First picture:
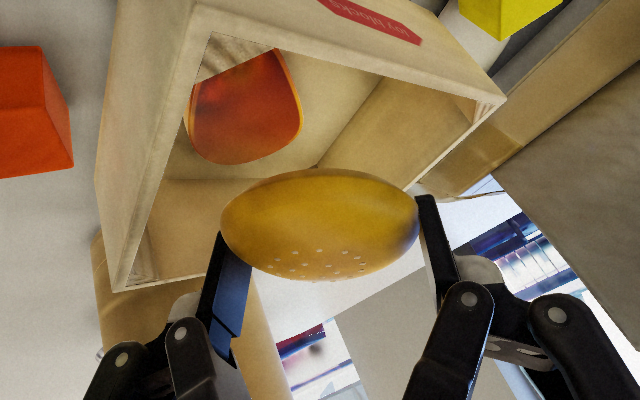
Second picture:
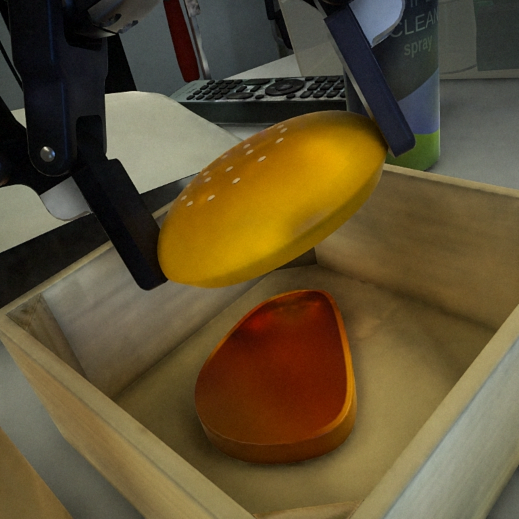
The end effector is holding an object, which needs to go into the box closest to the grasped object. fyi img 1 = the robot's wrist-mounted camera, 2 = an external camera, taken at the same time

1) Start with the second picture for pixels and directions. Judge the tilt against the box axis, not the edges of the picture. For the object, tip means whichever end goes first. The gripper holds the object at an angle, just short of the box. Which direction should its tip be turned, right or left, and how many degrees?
Left, 19 degrees

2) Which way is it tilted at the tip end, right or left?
right

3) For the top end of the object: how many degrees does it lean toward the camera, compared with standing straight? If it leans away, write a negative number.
-10°

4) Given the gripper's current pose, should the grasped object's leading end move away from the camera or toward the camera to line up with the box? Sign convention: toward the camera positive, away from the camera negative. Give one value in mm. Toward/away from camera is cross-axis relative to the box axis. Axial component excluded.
6.6

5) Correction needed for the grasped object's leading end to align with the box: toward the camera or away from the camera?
Toward

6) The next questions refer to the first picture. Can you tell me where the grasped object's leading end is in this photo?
(320, 217)

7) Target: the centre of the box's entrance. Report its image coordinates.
(309, 196)

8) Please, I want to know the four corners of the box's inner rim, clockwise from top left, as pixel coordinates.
(211, 23), (494, 105), (338, 248), (124, 287)

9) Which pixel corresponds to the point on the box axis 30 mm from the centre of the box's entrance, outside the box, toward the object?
(339, 259)

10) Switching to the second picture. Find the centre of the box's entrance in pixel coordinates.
(283, 265)

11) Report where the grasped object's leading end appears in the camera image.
(275, 214)

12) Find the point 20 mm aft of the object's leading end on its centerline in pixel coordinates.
(239, 156)

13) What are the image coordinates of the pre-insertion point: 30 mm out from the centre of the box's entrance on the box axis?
(263, 175)

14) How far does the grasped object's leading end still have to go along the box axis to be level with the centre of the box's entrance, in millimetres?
13.7 mm

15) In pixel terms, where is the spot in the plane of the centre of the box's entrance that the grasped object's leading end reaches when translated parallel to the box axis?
(283, 252)

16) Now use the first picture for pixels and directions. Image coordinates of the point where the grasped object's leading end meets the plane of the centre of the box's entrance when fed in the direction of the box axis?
(306, 189)

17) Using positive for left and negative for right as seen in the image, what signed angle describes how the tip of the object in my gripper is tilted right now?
-20°

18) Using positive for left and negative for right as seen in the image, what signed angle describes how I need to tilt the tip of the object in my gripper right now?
20°
